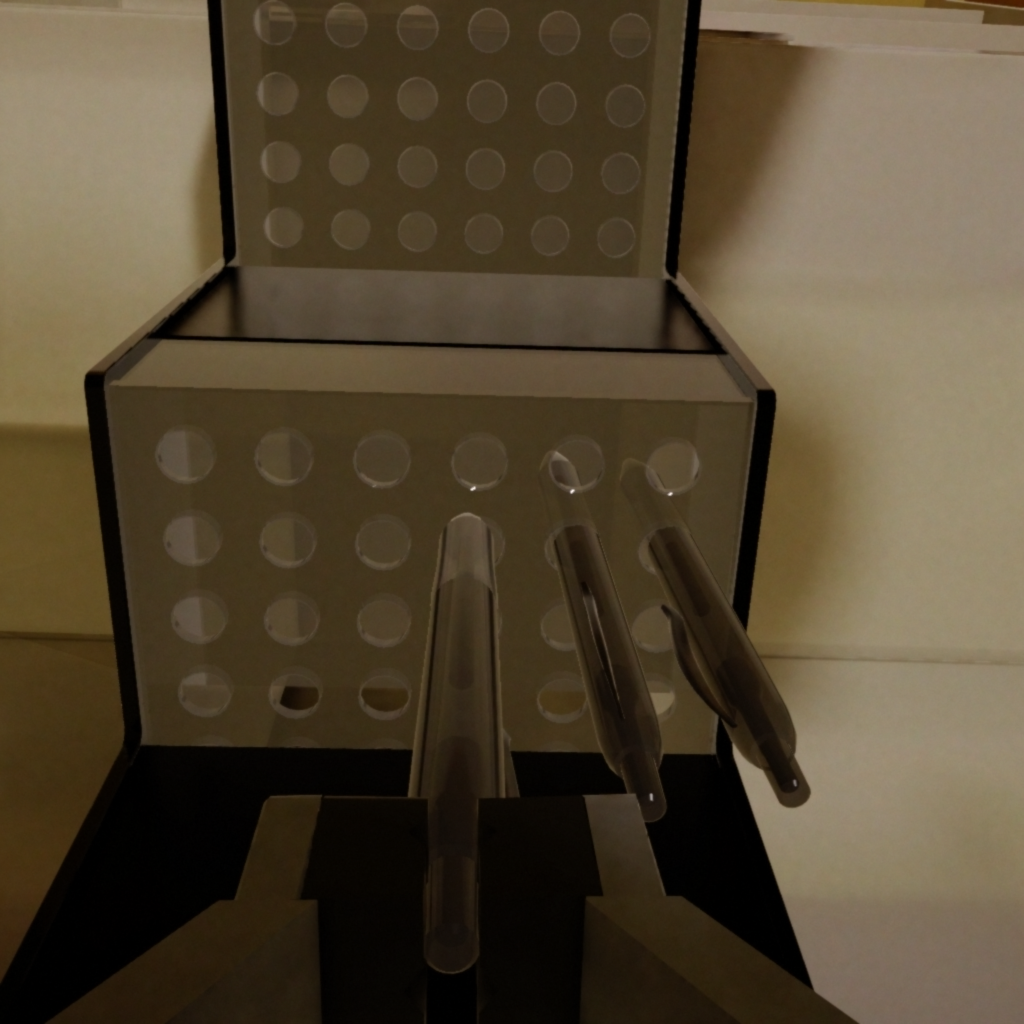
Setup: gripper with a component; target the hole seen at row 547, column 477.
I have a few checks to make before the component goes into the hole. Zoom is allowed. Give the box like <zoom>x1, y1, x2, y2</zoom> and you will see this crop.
<zoom>360, 400, 580, 620</zoom>
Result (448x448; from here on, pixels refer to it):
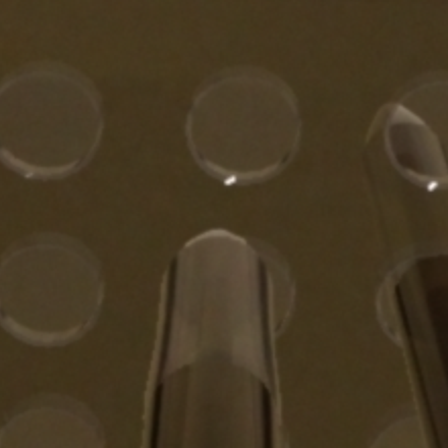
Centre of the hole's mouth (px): (239,300)
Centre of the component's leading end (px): (218,244)
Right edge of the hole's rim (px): (291,301)
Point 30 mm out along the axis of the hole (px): (235,438)
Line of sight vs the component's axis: 15°
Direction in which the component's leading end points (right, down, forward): [-0.03, -0.25, 0.97]
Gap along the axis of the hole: 6.2 mm
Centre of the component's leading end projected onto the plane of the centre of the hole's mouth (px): (220,220)

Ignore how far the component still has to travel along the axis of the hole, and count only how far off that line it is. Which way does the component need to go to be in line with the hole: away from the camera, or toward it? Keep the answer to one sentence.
It needs to go away from the camera.

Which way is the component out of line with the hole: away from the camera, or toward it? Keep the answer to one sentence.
It is out of line toward the camera.

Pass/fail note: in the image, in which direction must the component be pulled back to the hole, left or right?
Right

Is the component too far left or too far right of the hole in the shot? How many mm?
Left, 2.4 mm

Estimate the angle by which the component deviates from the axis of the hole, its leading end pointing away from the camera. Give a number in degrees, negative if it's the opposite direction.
9

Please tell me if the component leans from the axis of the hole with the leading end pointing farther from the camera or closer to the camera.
Farther
